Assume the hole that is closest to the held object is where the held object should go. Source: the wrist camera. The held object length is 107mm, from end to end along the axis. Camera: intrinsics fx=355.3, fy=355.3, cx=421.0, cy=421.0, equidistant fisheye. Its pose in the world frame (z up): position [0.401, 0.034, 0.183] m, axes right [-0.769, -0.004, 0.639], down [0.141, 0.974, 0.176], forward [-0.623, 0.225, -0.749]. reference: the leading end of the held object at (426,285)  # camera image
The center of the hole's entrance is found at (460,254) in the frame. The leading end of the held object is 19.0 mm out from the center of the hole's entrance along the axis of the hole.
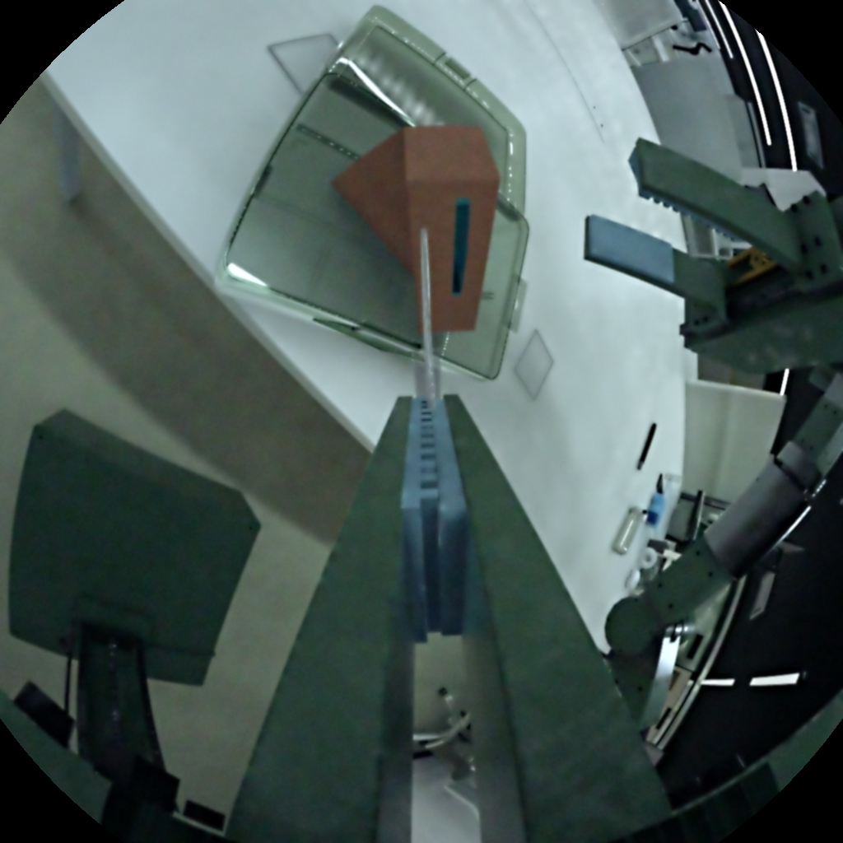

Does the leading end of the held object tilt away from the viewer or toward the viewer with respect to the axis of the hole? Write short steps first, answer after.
Leading end at (426,285)
30 mm back along its center line: (431,346)
If it were straight, that would be at (431,355)
The difference has a component of 7.8 px toward the viewer
At about 1.49 px/mm, that's 7.8 / 1.49 = 5.2 mm
Its rear end leans asin(5.2 / 30) = 10° that way, so its leading end points away from the viewer
Answer: Away
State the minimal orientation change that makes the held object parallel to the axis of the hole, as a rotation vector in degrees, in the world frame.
[-8, -1, 6]
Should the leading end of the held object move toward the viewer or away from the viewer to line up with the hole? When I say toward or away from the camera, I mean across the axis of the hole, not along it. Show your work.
Leading end at (426,285), hole at (460,254)
Gap along the axis ≈ 19.0 mm
Pushed straight in, it lands at (424,249)
Its miss has a component of 8.0 px toward the viewer
Scale that way ≈ 1.68 px/mm
Offset = 8.0 / 1.68 = 4.8 mm
Answer: Away
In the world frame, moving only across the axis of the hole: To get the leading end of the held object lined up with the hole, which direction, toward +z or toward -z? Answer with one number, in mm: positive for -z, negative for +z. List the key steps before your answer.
Move to the right ≈ 14.4 mm, along [-0.71, -0.11, 0.70]
Move away from the viewer ≈ 4.8 mm, along [-0.65, 0.50, -0.58]
z: 14.4 × 0.7 + 4.8 × -0.58 = 7.3 mm
Answer: -7.3
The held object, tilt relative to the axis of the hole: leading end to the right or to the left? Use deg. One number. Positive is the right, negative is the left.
-1
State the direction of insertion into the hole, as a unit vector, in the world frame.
[-0.29, -0.86, -0.42]
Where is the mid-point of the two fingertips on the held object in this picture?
(429,445)
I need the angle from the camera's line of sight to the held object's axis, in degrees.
41
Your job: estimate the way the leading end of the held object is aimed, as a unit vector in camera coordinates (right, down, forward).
[-0.04, -0.89, 0.46]
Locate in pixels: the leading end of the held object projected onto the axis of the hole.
(465,289)
